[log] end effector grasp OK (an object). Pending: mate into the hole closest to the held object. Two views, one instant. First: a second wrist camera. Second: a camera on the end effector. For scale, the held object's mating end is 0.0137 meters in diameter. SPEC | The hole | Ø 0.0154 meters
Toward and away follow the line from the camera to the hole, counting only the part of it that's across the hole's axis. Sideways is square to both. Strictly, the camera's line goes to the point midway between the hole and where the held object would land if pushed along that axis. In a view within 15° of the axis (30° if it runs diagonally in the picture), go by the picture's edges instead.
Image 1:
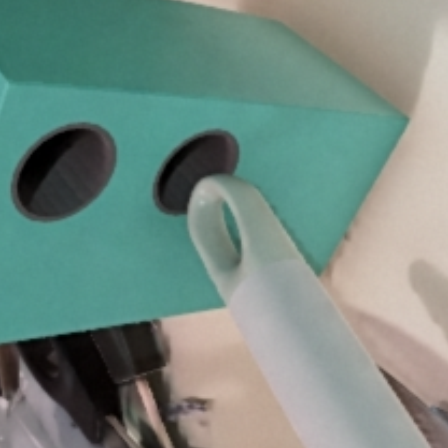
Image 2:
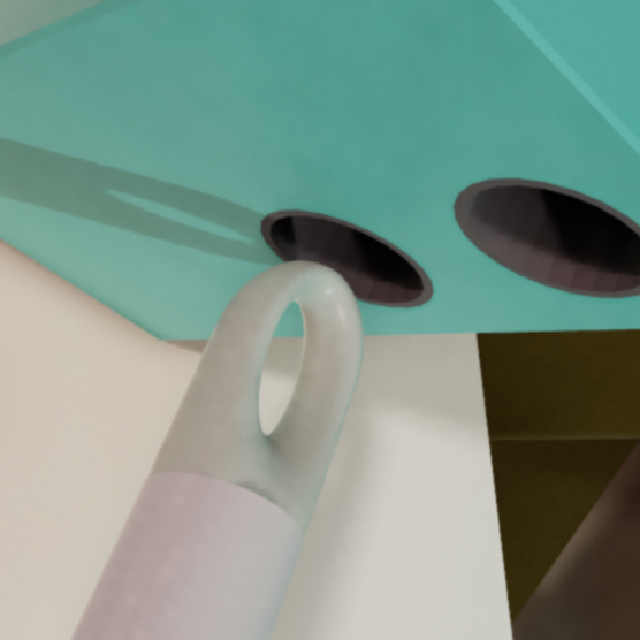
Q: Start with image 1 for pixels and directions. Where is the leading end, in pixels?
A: [207, 186]

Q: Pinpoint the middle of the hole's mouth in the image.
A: [197, 173]

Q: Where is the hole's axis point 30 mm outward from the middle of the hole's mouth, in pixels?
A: [313, 290]

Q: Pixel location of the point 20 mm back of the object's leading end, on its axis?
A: [257, 270]

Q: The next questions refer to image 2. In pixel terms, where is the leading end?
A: [319, 273]

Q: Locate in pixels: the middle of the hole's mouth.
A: [346, 261]

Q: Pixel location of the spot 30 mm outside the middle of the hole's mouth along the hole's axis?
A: [206, 573]

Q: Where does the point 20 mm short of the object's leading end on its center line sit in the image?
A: [244, 463]

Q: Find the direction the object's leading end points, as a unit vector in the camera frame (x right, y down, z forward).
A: [0.23, -0.74, 0.63]

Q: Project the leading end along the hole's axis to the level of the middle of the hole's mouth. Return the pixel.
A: [328, 255]

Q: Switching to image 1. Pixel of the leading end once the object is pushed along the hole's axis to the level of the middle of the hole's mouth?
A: [200, 179]

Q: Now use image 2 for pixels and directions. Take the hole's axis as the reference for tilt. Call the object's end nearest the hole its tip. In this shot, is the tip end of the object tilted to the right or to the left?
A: It's tilted to the left.

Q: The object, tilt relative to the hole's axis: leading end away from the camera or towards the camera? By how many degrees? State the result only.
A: 12° away

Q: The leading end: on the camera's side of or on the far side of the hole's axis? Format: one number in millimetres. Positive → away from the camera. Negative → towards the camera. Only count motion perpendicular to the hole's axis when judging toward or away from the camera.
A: 1
